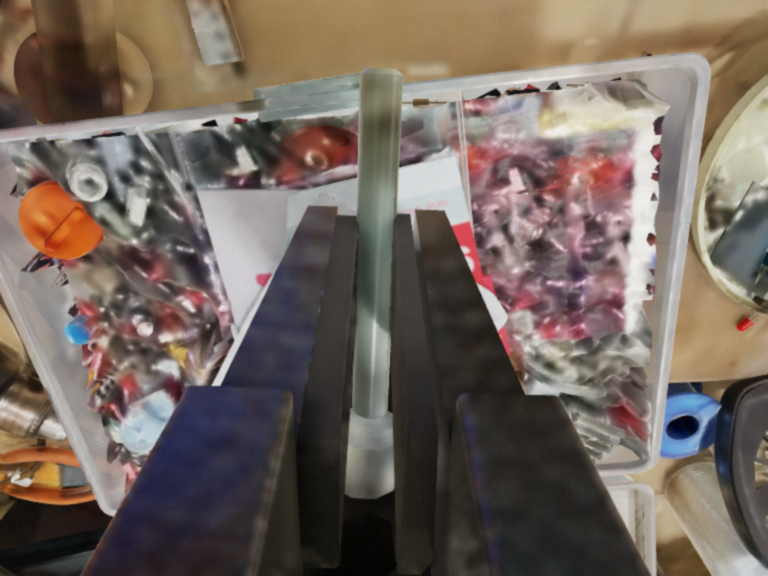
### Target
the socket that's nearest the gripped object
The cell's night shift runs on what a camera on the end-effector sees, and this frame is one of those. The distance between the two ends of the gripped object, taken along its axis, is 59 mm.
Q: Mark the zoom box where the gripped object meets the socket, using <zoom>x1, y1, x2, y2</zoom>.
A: <zoom>140, 136, 580, 576</zoom>
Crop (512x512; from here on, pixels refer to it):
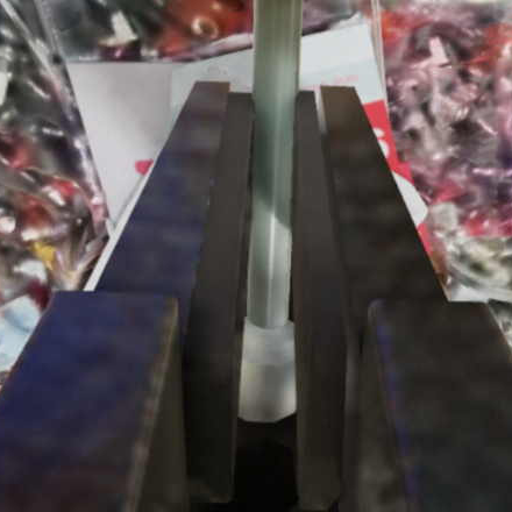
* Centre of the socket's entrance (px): (248, 480)

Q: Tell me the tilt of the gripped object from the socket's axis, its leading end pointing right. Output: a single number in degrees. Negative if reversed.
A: -9

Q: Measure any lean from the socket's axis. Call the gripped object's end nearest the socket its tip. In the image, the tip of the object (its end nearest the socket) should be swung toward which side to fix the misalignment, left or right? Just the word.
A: right
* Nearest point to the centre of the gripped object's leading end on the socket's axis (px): (242, 446)
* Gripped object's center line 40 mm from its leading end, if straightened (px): (222, 116)
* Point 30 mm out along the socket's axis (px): (217, 281)
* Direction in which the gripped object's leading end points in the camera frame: [-0.07, 0.94, 0.34]

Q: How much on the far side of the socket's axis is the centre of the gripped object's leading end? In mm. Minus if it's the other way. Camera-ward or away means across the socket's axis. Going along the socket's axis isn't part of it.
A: 6

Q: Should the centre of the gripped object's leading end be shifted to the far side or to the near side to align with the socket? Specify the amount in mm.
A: Near side, 6 mm
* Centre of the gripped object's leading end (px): (260, 403)
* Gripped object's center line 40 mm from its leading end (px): (279, 105)

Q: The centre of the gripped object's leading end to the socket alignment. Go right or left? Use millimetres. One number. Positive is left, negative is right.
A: 3

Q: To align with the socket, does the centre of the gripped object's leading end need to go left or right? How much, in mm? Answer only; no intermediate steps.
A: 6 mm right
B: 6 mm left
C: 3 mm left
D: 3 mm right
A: C
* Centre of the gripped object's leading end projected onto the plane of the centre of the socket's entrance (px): (264, 436)

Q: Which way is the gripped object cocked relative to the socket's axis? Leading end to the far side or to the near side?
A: Near side

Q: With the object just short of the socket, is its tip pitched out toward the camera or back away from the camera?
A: Out toward the camera
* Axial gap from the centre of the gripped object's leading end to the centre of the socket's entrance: 6 mm
